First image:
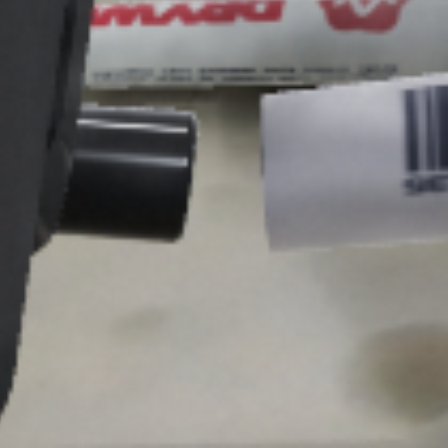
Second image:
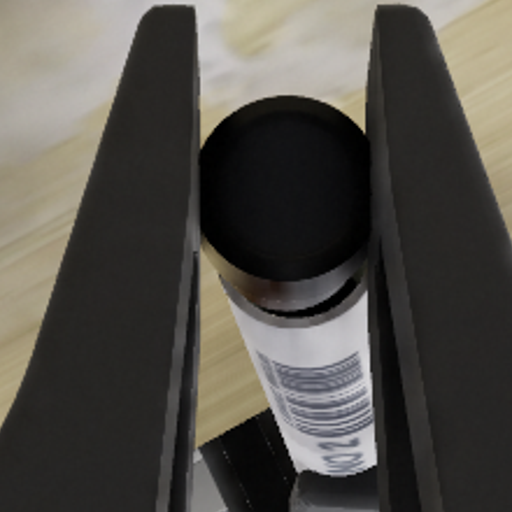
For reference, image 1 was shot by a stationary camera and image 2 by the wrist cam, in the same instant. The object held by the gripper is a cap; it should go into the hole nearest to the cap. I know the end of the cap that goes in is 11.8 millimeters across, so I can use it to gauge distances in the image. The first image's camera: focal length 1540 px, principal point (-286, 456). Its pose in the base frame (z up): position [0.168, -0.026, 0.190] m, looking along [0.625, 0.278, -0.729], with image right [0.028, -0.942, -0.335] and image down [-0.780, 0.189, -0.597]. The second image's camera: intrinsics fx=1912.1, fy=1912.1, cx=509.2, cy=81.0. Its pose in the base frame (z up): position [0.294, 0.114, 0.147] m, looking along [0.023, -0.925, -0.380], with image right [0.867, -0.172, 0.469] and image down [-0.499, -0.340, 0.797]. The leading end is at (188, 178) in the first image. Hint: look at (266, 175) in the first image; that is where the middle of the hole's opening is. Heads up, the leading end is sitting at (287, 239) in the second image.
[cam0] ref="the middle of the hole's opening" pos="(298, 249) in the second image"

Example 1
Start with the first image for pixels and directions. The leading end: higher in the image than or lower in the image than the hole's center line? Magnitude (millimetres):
Higher, 0.4 mm

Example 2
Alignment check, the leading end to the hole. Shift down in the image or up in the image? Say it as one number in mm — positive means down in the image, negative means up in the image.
+0.4

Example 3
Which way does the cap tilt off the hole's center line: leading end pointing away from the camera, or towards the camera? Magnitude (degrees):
Away, 9°

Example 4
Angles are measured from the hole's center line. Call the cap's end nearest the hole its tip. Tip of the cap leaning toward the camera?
No

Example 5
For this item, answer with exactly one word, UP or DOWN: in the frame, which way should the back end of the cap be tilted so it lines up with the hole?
DOWN

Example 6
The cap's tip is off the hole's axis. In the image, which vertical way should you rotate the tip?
Up

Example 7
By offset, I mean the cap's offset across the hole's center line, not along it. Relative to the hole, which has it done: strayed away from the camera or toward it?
toward

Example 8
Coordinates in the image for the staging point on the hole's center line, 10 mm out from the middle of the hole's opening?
(151, 186)

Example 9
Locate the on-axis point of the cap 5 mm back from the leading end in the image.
(131, 174)

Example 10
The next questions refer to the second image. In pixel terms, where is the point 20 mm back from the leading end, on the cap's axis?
(287, 195)

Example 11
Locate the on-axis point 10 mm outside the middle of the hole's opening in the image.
(285, 206)

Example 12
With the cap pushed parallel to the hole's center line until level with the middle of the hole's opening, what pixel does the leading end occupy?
(295, 267)

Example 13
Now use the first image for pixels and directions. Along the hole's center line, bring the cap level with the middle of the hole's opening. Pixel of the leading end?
(265, 170)
